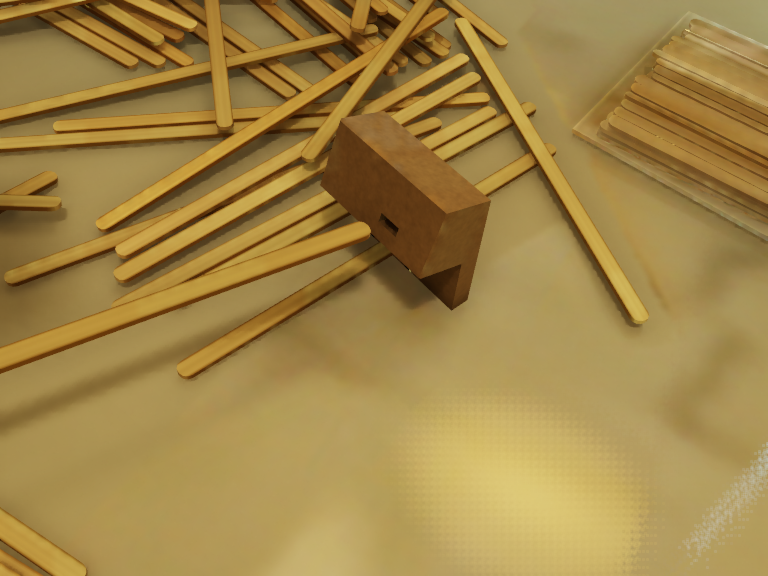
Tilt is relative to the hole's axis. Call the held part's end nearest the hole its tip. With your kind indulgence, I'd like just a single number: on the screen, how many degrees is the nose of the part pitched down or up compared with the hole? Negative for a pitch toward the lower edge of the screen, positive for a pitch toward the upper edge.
+3°
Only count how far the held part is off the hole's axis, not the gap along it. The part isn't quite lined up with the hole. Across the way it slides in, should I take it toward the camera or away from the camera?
away
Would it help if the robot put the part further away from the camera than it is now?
Yes
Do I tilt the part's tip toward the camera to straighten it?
No.
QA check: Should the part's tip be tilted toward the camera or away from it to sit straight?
The tip should be tilted 16° away from the camera.
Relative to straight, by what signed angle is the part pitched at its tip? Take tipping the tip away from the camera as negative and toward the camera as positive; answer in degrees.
+16°
